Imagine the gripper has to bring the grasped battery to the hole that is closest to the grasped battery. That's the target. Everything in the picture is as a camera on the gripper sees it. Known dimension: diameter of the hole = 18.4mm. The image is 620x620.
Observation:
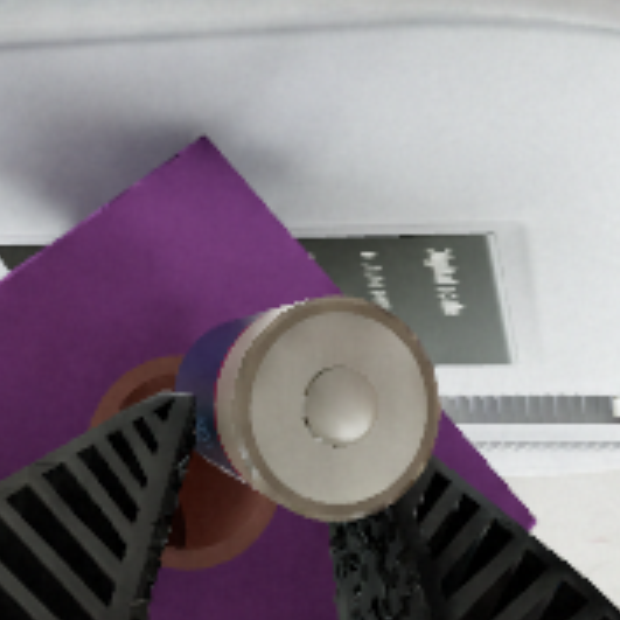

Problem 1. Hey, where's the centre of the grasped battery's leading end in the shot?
(244, 393)
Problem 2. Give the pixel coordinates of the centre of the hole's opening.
(186, 457)
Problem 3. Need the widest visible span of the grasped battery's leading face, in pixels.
152 px
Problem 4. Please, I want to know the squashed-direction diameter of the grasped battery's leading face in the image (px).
141 px
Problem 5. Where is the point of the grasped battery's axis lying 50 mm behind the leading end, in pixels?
(341, 406)
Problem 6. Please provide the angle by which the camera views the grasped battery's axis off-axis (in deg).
7.3 degrees
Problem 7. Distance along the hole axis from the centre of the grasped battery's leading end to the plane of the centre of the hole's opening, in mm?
20.0 mm
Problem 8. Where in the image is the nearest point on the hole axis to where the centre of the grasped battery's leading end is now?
(246, 395)
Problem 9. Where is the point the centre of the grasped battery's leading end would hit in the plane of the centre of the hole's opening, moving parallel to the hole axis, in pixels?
(184, 455)
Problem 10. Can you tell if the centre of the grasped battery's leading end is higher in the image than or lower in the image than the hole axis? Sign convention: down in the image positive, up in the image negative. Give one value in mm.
-0.2
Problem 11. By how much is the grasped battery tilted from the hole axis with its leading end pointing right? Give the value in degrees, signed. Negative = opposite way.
9.5
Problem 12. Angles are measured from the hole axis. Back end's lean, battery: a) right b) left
b
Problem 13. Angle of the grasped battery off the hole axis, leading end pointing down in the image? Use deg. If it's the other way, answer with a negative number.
-20.6
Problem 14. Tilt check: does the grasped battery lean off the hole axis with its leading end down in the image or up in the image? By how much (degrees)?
up, 20.6 degrees
